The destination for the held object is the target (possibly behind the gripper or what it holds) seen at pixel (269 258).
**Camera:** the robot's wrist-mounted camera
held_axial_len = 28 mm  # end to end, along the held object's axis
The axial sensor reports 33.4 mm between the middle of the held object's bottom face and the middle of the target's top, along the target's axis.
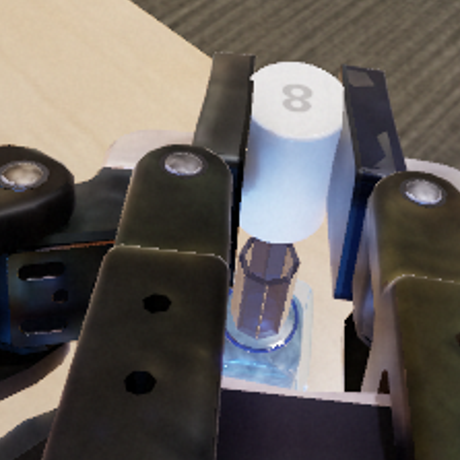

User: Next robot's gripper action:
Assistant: Move the held object 9.3 mm farther from the camera. Then slide it straight on.
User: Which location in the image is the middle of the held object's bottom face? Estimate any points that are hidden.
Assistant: (277,202)
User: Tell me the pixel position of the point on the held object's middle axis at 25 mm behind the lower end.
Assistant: (295,108)
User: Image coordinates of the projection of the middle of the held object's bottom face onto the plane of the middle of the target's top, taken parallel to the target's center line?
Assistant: (260,296)
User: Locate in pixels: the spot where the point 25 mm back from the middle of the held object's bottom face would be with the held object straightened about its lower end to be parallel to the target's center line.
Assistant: (294,109)
